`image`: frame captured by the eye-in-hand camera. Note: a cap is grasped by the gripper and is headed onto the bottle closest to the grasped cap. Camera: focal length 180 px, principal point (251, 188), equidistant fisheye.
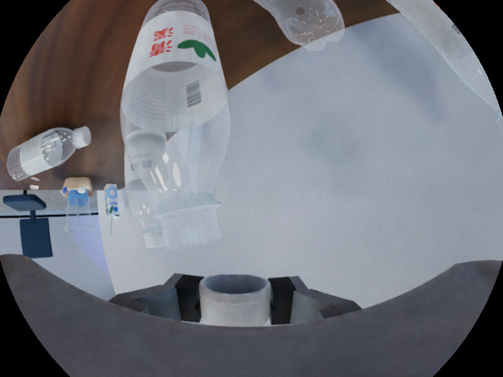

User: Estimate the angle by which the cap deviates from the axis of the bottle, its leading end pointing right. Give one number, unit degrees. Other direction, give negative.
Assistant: 14

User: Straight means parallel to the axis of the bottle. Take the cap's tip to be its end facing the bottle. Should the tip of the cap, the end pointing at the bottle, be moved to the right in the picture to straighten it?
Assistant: No

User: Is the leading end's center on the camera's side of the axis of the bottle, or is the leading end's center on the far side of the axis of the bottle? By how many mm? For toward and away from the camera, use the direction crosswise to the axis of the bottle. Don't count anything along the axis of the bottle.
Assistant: Hard to tell from this view: somewhere between 14 mm to the camera's side and 1 mm to the far side. A closer look or another angle would help.

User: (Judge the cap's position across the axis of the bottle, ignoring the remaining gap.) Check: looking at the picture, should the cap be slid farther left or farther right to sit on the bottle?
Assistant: Farther left
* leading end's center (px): (235, 282)
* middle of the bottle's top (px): (187, 213)
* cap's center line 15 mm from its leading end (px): (235, 311)
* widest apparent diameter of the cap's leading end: 72 px
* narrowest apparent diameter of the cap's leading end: 23 px
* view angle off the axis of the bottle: 84°
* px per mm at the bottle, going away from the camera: 0.3
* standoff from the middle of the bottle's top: 35 mm
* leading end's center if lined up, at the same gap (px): (205, 284)
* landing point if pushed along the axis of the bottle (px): (215, 206)
